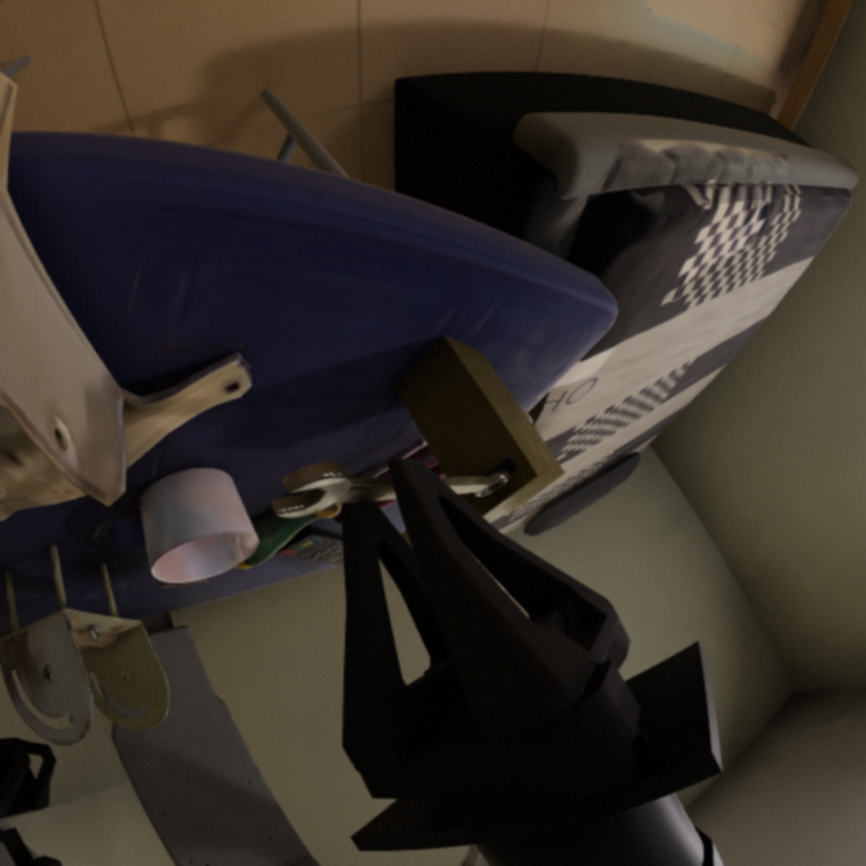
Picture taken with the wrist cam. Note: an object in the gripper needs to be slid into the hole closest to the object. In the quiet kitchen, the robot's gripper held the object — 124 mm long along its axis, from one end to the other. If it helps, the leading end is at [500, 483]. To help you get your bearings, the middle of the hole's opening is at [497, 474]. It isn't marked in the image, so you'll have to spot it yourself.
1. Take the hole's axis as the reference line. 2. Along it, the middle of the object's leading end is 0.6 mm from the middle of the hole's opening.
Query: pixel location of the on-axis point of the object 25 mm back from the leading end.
[475, 485]

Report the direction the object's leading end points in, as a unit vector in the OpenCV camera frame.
[0.56, 0.07, 0.83]

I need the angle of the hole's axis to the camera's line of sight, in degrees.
26°

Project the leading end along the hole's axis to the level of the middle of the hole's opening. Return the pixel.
[500, 483]

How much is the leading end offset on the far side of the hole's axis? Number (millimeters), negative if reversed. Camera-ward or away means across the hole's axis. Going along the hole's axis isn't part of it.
-1.7

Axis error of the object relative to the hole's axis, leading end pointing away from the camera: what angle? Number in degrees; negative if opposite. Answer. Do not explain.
1

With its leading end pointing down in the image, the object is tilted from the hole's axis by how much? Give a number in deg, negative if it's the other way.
1

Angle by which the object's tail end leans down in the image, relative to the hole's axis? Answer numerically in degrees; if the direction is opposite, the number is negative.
-1

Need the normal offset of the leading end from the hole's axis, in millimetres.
4.5 mm
